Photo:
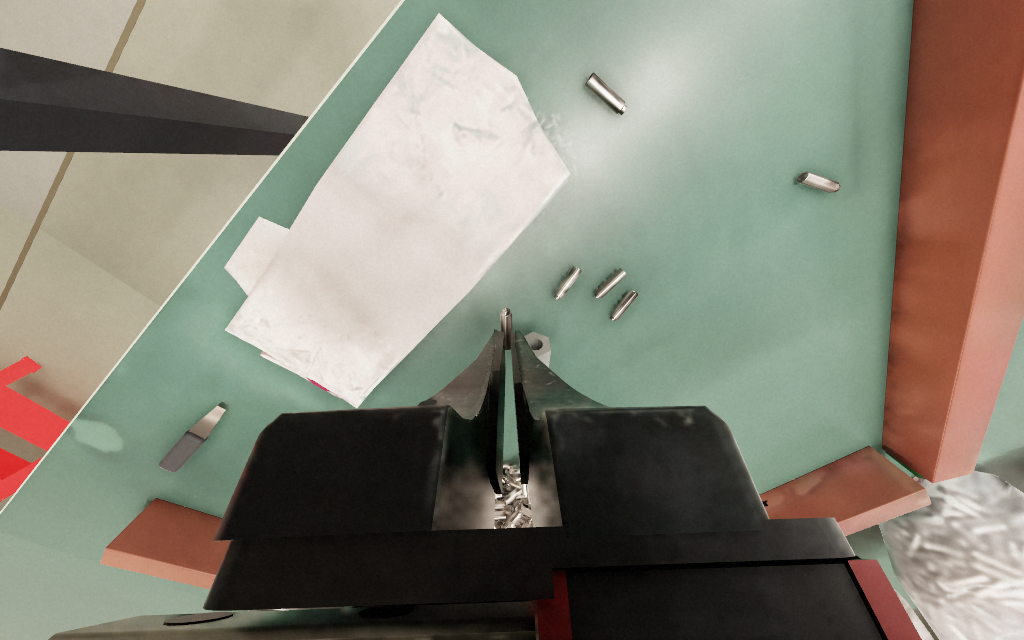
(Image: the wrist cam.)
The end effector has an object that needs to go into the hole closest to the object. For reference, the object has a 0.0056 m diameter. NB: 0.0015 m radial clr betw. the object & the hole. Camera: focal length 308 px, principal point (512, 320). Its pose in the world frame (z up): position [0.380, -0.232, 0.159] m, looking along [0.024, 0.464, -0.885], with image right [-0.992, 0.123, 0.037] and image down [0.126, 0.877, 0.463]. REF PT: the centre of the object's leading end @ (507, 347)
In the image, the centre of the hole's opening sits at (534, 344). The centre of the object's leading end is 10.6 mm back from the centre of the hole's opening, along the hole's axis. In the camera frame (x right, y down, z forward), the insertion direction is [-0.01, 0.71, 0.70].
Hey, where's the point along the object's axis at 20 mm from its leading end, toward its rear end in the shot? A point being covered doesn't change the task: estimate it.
(506, 311)

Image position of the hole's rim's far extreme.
(534, 338)

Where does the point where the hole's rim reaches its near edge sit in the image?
(534, 350)

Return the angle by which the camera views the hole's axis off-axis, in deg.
41°

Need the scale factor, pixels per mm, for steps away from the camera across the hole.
1.4

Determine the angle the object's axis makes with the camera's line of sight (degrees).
55°

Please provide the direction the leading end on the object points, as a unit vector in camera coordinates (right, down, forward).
[0.02, 0.86, 0.50]

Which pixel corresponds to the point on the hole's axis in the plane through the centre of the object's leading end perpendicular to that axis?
(536, 330)

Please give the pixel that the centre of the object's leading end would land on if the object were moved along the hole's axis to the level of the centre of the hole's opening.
(507, 360)

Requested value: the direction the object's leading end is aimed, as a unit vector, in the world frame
[0.10, 0.99, -0.04]

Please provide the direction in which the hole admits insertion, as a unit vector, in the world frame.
[0.11, 0.95, -0.29]

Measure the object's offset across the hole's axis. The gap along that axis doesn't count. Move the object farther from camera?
Yes

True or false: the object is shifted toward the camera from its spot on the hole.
True

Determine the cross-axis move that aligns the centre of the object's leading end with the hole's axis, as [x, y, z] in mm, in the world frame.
[-15.4, -1.3, -10.1]

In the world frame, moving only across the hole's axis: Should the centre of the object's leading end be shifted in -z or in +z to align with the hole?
-z

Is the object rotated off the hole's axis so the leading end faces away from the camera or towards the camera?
Towards

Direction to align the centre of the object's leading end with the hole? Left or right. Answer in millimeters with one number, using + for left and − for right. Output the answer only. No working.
-14.1
